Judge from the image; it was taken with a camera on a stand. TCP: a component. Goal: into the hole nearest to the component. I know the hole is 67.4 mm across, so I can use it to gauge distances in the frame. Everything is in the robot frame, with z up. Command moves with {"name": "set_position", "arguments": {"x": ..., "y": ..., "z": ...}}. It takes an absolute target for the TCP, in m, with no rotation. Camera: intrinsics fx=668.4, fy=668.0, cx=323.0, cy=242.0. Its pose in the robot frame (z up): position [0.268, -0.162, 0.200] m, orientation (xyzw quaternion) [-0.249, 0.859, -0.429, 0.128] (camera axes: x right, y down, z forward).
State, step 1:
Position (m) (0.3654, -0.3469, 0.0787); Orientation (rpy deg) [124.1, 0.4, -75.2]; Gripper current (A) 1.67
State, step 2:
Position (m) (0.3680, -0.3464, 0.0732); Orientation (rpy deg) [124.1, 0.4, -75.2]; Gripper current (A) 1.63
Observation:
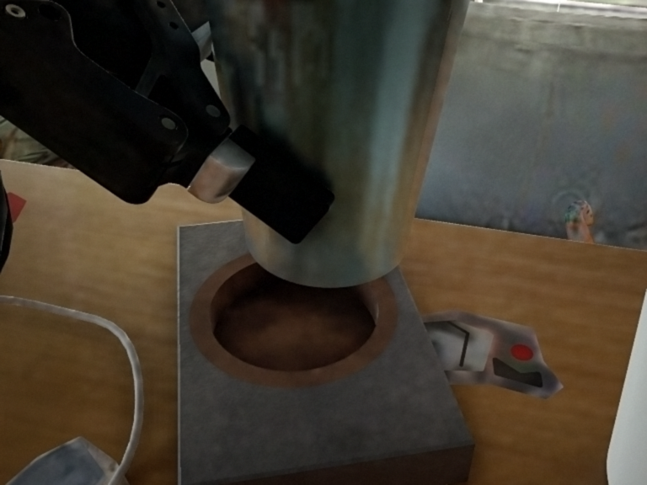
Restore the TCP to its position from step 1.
{"name": "set_position", "arguments": {"x": 0.3654, "y": -0.3469, "z": 0.0787}}
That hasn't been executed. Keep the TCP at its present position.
{"name": "set_position", "arguments": {"x": 0.3680, "y": -0.3464, "z": 0.0732}}
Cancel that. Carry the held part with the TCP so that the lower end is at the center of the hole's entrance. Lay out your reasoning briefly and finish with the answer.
Now at (0.3680, -0.3464, 0.0732)
Move by (0.0024, 0.0210, -0.0231)
x: 0.3680 + 0.0024 = 0.3704
y: -0.3464 + 0.0210 = -0.3254
z: 0.0732 - 0.0231 = 0.0501
=> {"name": "set_position", "arguments": {"x": 0.3704, "y": -0.3254, "z": 0.0501}}
